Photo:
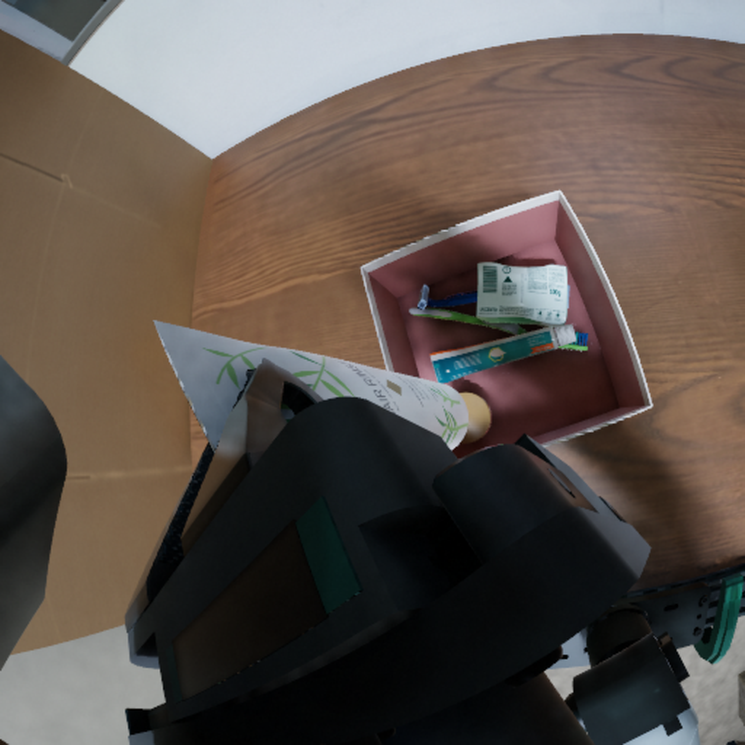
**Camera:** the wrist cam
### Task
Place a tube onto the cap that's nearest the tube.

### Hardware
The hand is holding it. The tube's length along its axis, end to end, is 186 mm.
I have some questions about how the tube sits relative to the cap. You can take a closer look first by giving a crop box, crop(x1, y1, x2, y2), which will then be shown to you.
crop(260, 240, 550, 530)
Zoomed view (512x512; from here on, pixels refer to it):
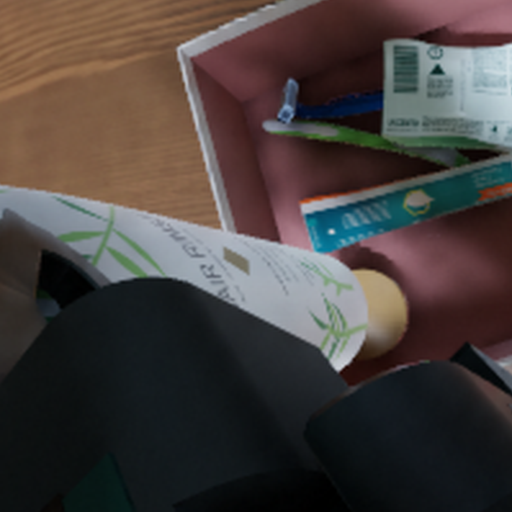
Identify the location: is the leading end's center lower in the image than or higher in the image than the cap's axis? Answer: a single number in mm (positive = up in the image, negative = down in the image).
-1
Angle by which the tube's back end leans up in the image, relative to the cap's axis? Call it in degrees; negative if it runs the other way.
0
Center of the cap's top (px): (361, 314)
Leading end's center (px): (307, 316)
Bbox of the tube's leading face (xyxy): [250, 253, 369, 379]
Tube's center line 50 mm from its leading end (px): (258, 314)
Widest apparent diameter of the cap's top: 91 px
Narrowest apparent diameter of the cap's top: 87 px
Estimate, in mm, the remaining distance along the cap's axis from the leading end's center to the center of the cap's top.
Hard to tell when looking along the axis: probably 64 to 99 mm. A side view would help.
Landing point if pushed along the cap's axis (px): (350, 316)
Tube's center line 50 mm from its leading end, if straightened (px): (269, 315)
